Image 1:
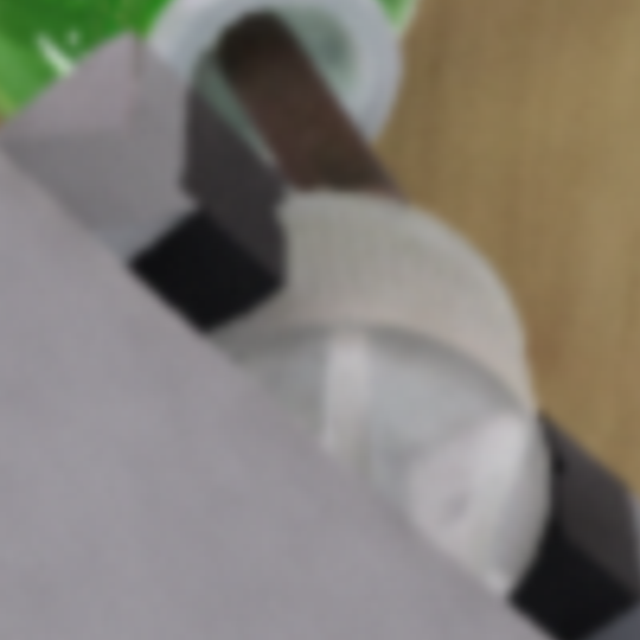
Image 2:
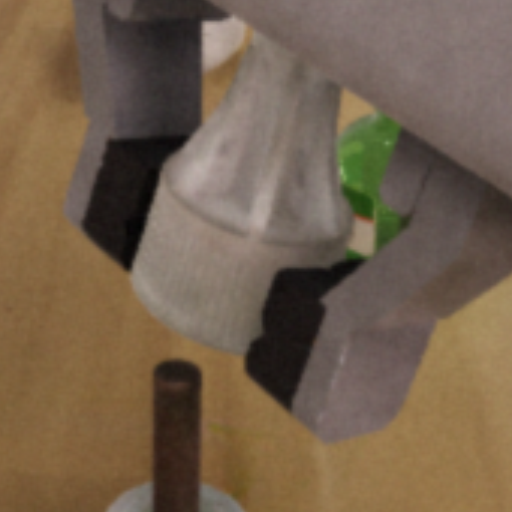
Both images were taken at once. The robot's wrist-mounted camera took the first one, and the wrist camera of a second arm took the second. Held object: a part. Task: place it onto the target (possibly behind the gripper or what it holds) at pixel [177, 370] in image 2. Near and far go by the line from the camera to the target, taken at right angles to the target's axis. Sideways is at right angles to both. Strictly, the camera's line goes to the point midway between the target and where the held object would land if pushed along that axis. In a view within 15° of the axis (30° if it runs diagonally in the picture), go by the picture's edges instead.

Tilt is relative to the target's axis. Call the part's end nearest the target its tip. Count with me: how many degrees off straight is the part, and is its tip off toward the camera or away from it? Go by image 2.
3 degrees, away from the camera.
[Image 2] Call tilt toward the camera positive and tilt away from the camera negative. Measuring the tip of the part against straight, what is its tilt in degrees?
-3°
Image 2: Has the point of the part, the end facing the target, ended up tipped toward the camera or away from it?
Away from it
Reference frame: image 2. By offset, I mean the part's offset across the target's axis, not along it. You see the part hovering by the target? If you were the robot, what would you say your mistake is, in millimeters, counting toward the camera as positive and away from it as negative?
-4.6 mm
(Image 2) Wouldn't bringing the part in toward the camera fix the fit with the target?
Yes
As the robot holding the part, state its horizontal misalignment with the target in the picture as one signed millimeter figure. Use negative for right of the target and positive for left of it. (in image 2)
-7.1 mm
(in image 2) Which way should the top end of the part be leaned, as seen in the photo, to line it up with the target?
Left
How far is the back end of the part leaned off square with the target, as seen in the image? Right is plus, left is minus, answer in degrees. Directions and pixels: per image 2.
13°
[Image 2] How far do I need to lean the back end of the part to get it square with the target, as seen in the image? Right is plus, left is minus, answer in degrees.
-13°
